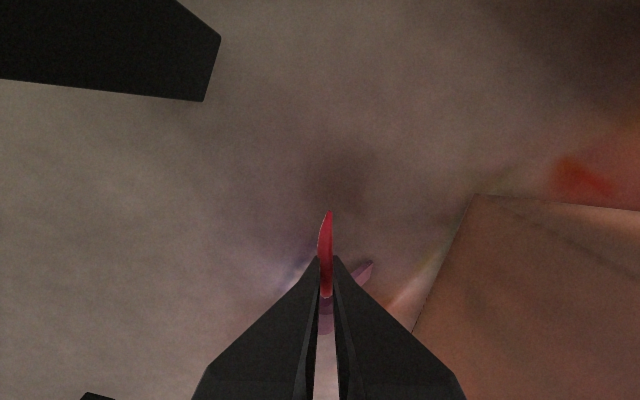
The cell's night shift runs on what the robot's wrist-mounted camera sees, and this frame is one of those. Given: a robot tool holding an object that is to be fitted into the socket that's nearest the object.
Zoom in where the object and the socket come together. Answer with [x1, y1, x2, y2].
[290, 260, 390, 360]
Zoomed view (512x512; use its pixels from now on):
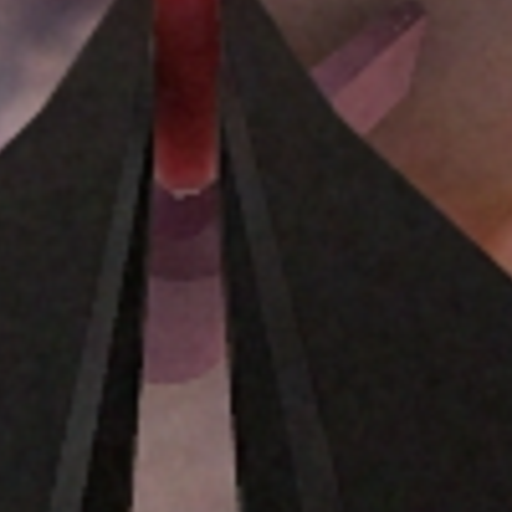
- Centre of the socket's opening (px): [174, 203]
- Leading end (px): [184, 182]
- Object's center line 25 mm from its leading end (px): [184, 27]
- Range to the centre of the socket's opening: 14.6 cm
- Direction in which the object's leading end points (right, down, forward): [0.01, 0.90, 0.44]
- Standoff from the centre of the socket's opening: 9.9 mm
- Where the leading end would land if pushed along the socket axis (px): [175, 239]
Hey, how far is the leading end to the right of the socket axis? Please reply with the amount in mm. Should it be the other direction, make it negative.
0.9
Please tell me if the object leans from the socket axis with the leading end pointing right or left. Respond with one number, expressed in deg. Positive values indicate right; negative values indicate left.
6
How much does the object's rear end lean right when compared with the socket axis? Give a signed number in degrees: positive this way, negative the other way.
-6
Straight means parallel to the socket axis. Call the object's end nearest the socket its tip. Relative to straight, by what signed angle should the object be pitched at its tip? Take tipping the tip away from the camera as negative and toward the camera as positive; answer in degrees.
+4°
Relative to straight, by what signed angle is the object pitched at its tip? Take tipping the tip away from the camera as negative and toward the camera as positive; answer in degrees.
-4°
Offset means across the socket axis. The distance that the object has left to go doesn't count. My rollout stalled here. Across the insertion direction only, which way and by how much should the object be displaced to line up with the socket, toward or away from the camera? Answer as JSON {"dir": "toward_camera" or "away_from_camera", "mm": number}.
{"dir": "away_from_camera", "mm": 5.0}
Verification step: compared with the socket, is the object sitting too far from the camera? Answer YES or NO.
NO
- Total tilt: 7°
